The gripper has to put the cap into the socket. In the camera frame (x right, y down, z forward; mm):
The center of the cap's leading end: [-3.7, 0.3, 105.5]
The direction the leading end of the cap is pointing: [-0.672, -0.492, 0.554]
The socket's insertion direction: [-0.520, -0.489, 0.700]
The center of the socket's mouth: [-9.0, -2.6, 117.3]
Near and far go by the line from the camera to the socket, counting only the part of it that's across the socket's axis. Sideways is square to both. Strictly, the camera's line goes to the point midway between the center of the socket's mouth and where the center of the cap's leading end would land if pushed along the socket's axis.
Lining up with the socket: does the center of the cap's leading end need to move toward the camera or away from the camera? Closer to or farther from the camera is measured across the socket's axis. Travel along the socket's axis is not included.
away

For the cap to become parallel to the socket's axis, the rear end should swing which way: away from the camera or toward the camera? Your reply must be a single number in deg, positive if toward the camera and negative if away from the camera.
+10.3

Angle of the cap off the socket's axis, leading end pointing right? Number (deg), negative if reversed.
-6.3
